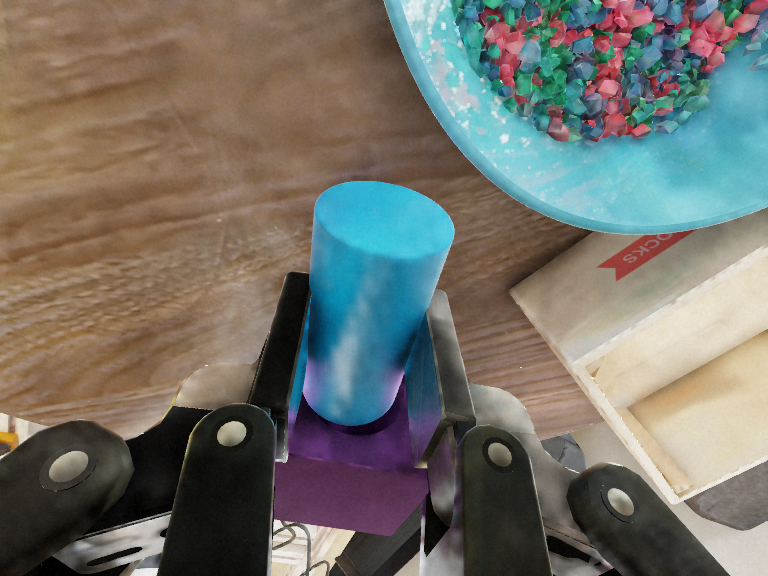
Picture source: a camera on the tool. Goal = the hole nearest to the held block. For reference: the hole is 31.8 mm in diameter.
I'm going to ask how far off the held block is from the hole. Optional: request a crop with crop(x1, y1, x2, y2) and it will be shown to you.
crop(120, 120, 500, 500)
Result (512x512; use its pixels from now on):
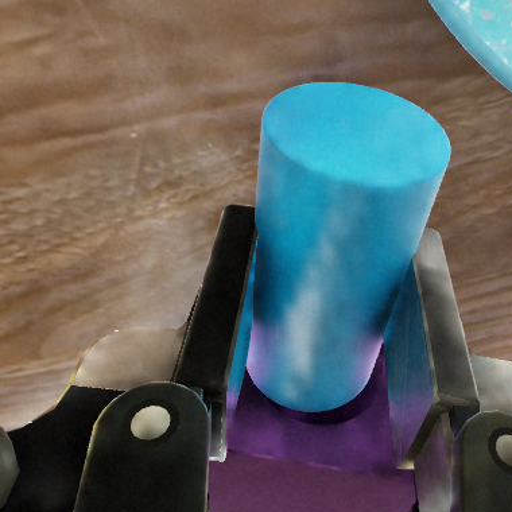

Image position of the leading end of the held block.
[309, 353]

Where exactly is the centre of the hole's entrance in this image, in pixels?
[318, 360]

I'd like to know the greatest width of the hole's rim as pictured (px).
134

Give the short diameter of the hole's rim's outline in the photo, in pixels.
115

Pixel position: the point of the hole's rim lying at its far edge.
[335, 311]

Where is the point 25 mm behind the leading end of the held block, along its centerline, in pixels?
[325, 279]

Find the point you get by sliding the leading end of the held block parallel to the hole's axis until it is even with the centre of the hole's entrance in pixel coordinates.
[306, 364]

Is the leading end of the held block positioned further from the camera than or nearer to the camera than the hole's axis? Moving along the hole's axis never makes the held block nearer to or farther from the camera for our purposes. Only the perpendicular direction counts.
nearer

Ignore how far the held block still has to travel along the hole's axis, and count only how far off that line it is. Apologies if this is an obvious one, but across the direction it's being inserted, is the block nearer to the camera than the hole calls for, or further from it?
nearer
